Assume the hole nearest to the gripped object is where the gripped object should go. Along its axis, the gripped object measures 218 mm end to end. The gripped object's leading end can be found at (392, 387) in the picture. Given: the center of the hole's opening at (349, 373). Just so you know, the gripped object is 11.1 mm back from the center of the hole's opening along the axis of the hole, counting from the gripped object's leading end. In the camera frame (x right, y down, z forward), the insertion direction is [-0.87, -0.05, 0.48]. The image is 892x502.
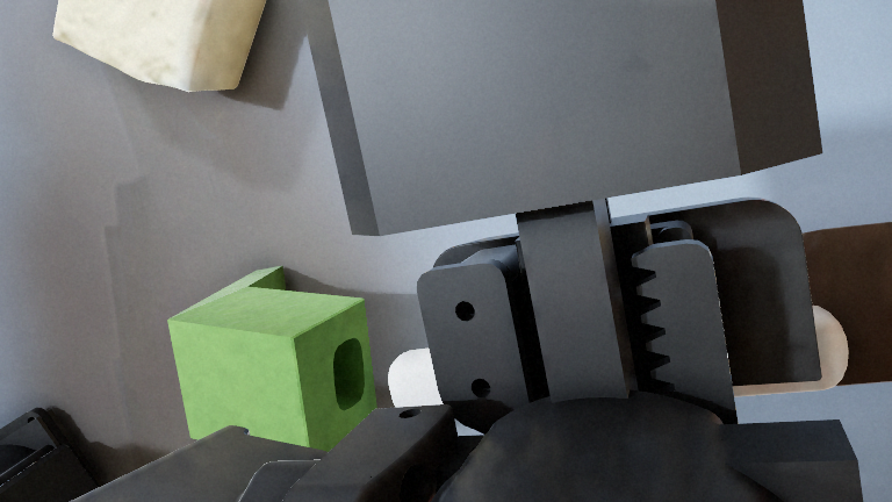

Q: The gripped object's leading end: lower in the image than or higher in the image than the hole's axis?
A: Lower
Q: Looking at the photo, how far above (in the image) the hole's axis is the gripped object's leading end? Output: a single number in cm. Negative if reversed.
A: -0.18
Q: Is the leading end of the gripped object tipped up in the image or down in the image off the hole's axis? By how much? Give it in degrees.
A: Down, 14 degrees
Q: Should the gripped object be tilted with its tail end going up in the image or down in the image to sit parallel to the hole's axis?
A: Down
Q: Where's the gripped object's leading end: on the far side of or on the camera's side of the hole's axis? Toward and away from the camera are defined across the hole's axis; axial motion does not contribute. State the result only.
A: Far side
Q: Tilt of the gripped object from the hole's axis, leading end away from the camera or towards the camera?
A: Towards
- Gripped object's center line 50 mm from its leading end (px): (560, 371)
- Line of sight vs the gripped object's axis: 65 degrees
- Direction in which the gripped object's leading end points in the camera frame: [-0.93, 0.15, 0.33]
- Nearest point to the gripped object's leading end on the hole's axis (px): (380, 379)
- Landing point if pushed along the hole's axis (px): (361, 382)
